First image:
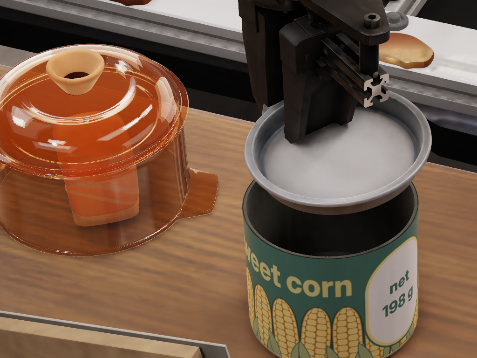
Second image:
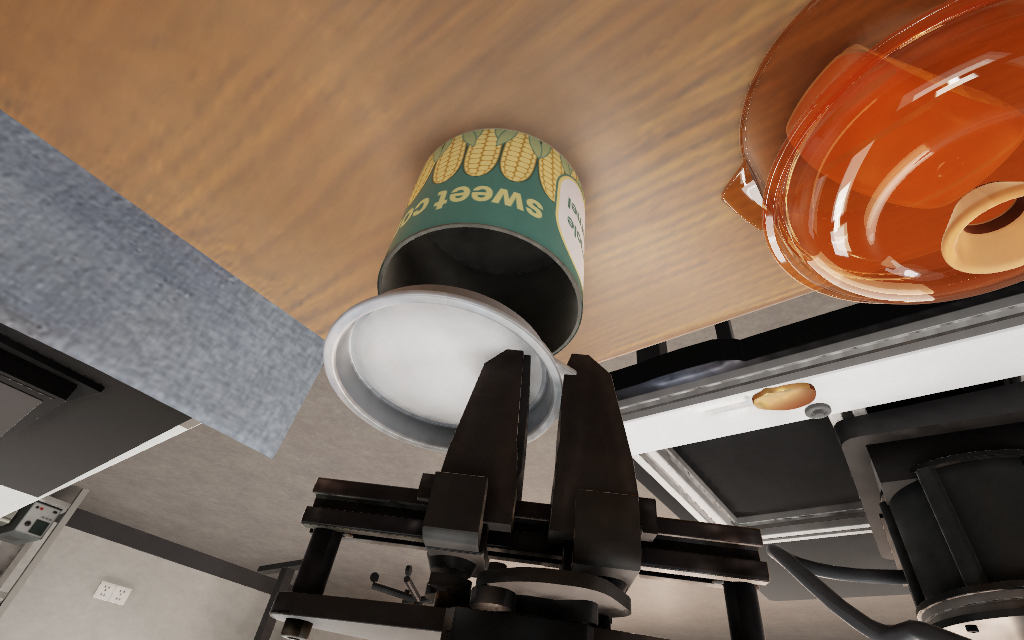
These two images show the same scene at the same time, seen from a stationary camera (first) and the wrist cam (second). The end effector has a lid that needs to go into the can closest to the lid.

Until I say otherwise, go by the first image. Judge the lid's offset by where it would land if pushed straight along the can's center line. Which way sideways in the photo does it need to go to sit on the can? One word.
left
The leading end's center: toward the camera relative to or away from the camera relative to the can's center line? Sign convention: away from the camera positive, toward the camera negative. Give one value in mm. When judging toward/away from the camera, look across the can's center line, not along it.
-4
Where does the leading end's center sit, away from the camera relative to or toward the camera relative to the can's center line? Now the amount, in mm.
4 mm toward
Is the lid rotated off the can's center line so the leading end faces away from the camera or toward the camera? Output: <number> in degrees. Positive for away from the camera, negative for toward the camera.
3
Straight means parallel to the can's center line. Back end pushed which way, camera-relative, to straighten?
Away from the camera.
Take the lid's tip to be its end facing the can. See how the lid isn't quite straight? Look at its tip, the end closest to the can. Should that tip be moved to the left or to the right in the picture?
Left
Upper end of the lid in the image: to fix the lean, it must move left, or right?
right
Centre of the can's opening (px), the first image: (330, 202)
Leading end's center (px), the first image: (339, 160)
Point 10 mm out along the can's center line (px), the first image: (329, 181)
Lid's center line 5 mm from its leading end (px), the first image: (338, 149)
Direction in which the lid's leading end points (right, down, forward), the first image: [0.13, 0.76, 0.64]
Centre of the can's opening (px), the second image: (479, 306)
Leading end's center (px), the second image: (449, 364)
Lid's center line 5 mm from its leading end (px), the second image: (445, 377)
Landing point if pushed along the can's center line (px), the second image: (462, 308)
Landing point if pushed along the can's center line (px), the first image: (340, 209)
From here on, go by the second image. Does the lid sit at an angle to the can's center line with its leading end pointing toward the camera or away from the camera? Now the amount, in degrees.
5° away
